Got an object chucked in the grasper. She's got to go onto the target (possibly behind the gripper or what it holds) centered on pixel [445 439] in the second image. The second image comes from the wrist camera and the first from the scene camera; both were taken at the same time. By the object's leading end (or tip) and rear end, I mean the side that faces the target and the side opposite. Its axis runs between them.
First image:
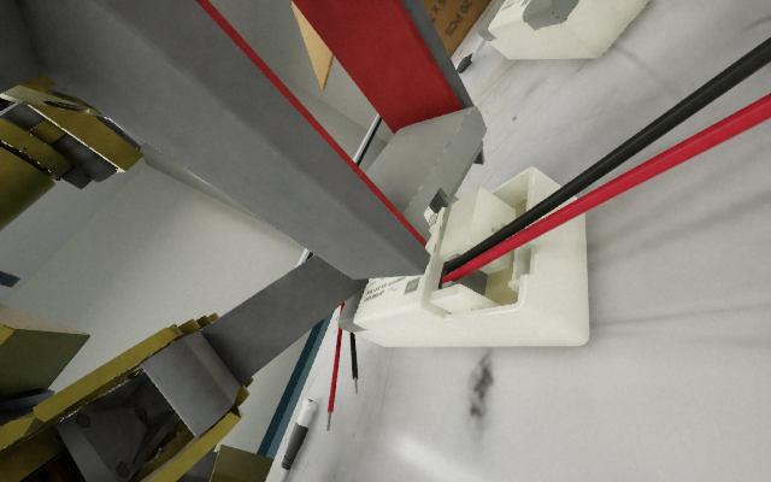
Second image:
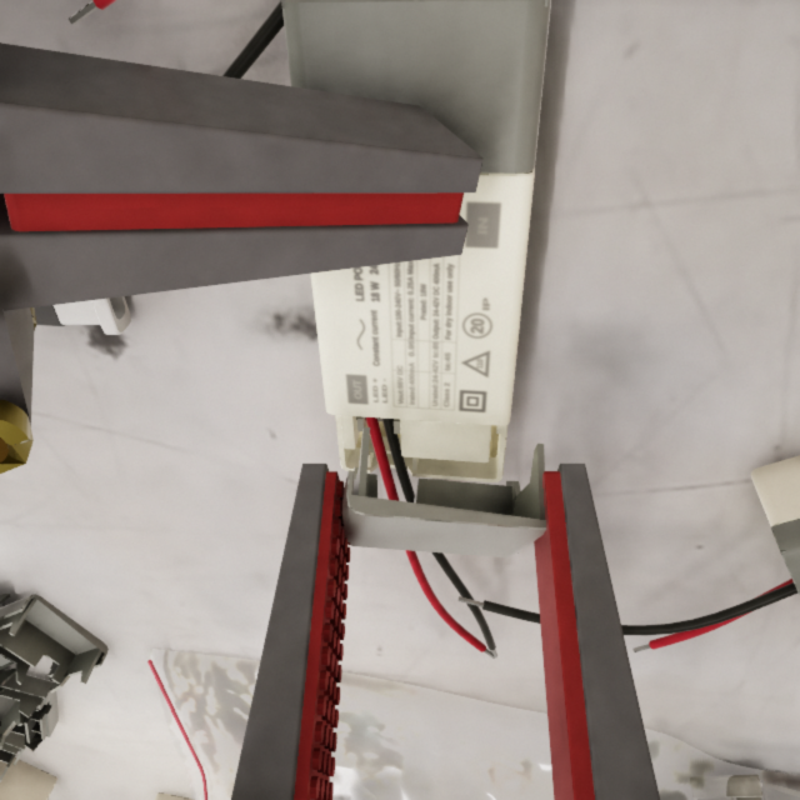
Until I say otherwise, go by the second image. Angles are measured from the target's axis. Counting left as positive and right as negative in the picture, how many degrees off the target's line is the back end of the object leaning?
-5.6°

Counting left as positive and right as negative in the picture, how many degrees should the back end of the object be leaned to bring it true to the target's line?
5.6°

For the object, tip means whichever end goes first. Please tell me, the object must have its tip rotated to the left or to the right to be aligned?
To the right.

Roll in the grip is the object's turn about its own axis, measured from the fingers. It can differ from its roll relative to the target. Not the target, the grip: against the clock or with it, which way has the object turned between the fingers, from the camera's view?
with

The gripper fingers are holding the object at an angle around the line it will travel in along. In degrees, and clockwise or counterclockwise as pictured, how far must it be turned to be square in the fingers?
11.7 degrees, counterclockwise

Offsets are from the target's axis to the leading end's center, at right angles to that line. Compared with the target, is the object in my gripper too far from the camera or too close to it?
It's too close to the camera.

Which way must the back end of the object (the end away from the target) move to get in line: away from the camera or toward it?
Toward it

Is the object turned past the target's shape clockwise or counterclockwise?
clockwise

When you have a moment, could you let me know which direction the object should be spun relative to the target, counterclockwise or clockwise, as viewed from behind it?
Counterclockwise

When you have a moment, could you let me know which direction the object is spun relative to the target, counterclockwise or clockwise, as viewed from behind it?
Clockwise
